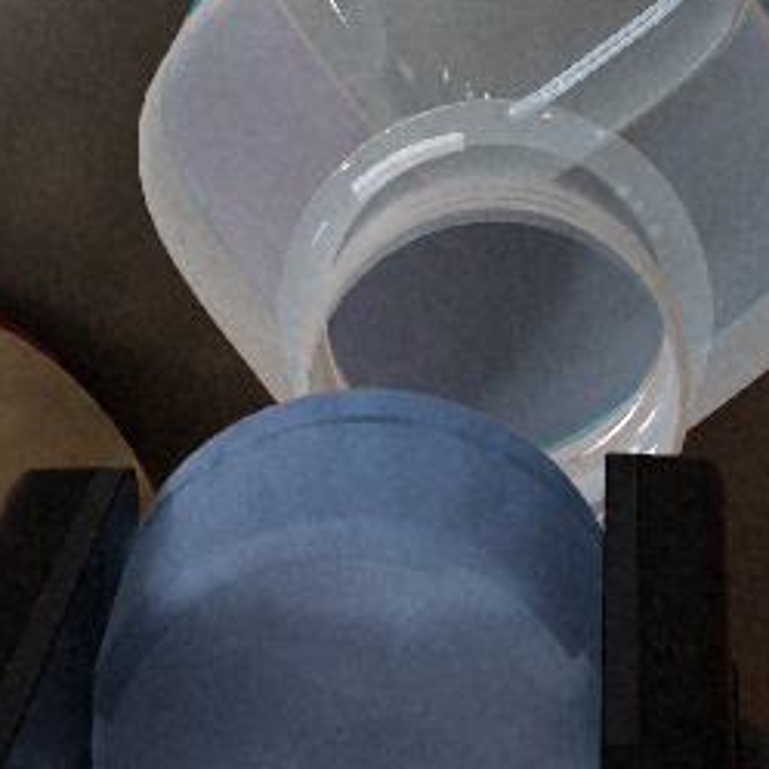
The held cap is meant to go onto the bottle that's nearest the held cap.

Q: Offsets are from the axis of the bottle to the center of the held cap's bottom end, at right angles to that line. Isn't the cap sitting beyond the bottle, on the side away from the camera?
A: Yes
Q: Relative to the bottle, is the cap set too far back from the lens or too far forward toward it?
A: Too far back from the lens, 7.2 mm.
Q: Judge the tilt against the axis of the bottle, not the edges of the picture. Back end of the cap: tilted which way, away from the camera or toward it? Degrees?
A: Away from the camera, 6°
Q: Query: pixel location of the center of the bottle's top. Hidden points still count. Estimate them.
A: [493, 399]
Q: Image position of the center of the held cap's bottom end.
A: [371, 617]
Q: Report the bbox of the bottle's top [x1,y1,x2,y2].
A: [295, 206, 689, 590]
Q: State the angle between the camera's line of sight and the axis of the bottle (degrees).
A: 22°
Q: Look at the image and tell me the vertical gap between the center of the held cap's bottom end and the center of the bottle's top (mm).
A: 17.4 mm
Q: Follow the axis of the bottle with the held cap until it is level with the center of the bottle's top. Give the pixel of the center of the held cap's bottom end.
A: [385, 496]
